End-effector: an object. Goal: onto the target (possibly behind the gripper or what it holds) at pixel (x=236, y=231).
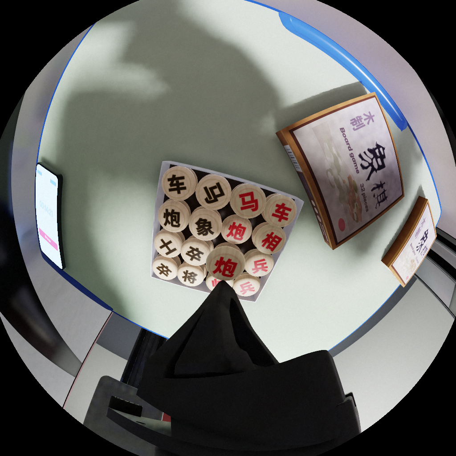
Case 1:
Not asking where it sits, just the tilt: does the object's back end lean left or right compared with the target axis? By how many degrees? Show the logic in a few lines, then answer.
Leading end at x=225, y=260
10 mm back along its center line: x=225, y=269
If it were straight, that would be at x=225, y=269
The difference has a component of 0.0 px right
At about 1.54 px/mm, that's 0.0 / 1.54 = 0.0 mm
Its back end leans asin(0.0 / 10) = 0° that way
=> 0 degrees
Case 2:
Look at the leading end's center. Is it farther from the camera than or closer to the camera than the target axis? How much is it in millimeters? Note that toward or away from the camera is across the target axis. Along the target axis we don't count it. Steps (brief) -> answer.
Leading end at x=225, y=260, target at x=236, y=231
Gap along the axis ≈ 29.6 mm
Pushed straight on, it lands at x=226, y=241
Its miss has a component of 9.7 px farther from the camera
Scale that way ≈ 1.07 px/mm
Offset = 9.7 / 1.07 = 9.1 mm
=> Farther, 9.1 mm
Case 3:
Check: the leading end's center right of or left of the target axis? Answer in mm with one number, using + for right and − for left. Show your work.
Leading end at x=225, y=260, target at x=236, y=231
Gap along the axis ≈ 29.6 mm
Pushed straight on, it lands at x=226, y=241
Its miss has a component of 9.8 px left
Scale that way ≈ 1.19 px/mm
Offset = 9.8 / 1.19 = 8.2 mm
=> -8.2
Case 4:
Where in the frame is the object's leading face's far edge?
x=225, y=274
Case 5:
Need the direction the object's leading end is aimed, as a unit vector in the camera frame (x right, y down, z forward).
[0.02, -0.39, 0.92]
